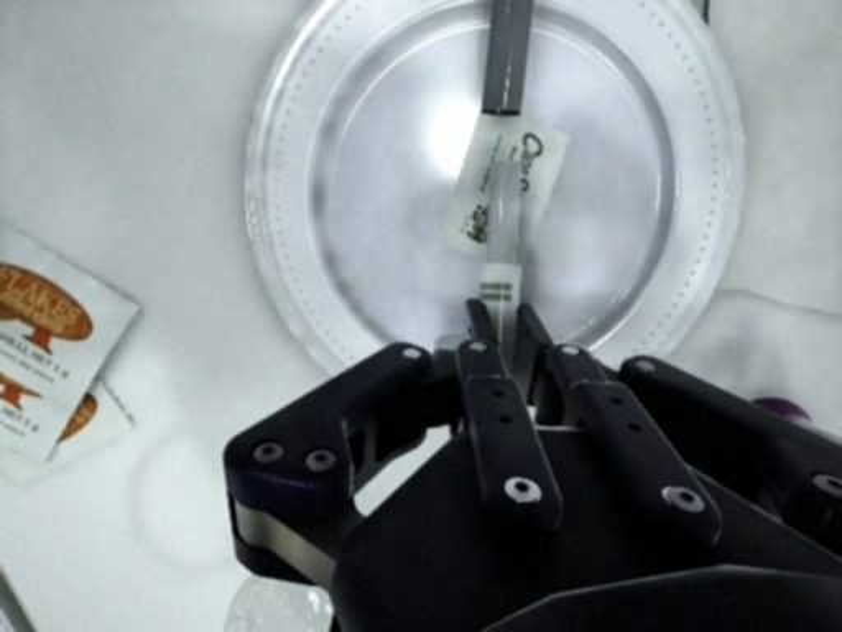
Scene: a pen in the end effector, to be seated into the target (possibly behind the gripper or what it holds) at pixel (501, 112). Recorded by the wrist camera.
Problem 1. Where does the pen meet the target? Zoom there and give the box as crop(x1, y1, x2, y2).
crop(390, 90, 600, 300)
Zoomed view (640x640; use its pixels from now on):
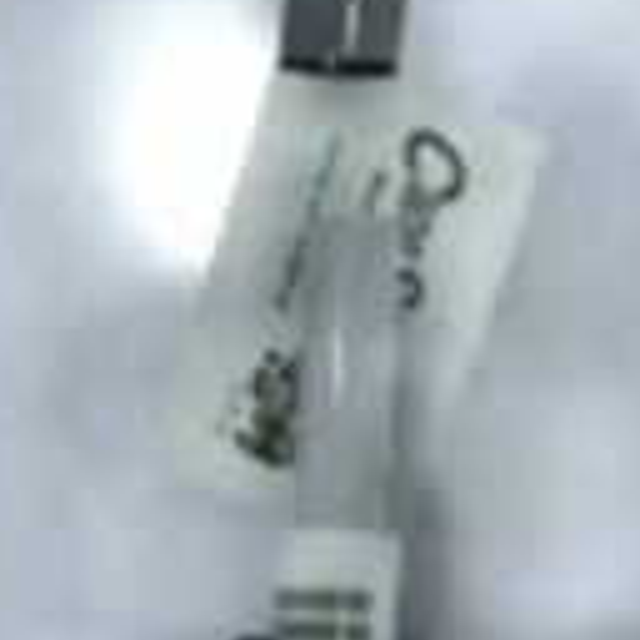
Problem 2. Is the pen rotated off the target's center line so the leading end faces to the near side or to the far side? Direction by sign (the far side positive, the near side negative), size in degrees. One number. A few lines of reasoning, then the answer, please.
If it were straight, the pen would be seen about 87° from end-on
It's seen about 72° from end-on
Its tail end leans 87 - 72 = 15° to the near side, so its leading end points to the far side
Final answer: 15
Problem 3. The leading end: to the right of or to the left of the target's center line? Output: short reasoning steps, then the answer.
Leading end at (353,227), target at (338,67)
Gap along the axis ≈ 17.7 mm
Pushed straight in, it lands at (371,64)
Its miss has a component of 33.1 px right
Scale that way ≈ 8.7 px/mm
Offset = 33.1 / 8.7 = 3.8 mm
Final answer: Right
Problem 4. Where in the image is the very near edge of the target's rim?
(338,57)
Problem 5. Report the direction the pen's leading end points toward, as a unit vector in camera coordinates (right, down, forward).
[0.05, -1.00, -0.02]
